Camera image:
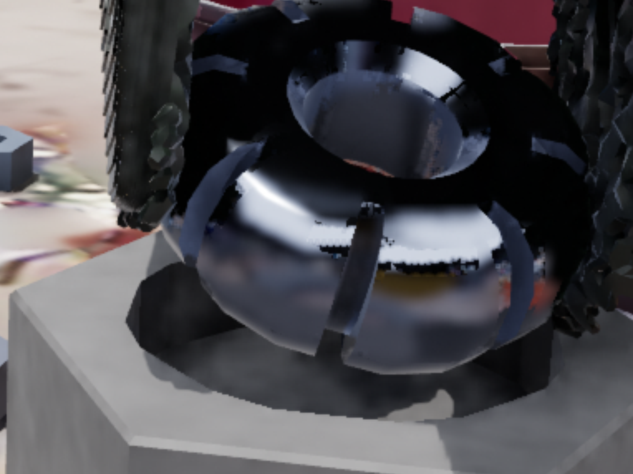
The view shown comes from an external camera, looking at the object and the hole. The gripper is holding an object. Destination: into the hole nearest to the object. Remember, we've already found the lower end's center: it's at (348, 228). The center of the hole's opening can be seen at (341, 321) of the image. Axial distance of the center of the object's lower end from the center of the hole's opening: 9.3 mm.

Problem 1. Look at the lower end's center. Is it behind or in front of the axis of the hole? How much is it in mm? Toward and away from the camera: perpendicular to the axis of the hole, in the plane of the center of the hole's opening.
0 mm
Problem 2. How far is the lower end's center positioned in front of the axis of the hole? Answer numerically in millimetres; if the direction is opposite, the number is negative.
0
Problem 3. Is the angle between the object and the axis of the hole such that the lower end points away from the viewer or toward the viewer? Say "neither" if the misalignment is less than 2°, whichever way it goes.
Away
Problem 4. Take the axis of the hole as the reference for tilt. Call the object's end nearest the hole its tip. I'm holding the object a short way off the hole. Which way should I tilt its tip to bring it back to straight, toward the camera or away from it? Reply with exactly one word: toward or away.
toward
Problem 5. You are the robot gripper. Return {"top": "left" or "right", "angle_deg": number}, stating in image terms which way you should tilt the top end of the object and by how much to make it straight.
{"top": "left", "angle_deg": 10}
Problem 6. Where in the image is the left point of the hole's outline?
(126, 300)
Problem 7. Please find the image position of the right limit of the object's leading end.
(541, 270)
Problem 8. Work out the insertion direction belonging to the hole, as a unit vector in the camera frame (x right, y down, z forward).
[-0.03, 0.98, 0.20]
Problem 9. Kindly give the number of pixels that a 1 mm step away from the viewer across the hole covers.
4.1
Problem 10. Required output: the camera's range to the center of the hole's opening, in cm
16.3 cm
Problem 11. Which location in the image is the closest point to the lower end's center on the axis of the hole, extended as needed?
(347, 228)
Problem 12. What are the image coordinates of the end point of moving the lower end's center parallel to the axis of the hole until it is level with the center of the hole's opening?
(342, 321)
